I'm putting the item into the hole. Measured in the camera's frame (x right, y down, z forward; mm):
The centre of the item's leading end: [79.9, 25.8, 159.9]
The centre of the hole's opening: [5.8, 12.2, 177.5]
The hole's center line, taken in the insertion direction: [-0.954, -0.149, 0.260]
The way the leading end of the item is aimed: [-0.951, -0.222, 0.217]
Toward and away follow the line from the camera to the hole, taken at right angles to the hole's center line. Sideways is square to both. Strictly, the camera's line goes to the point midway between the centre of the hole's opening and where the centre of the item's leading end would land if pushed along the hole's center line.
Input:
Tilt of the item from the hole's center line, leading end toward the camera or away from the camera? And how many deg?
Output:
Toward, 2.8°
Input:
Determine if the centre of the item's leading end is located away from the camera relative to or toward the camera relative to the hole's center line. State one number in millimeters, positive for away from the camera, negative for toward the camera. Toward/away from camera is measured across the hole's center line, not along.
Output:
3
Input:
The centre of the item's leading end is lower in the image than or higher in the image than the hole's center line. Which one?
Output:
Lower
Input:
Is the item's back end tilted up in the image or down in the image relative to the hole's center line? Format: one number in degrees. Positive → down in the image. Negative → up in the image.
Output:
3.9
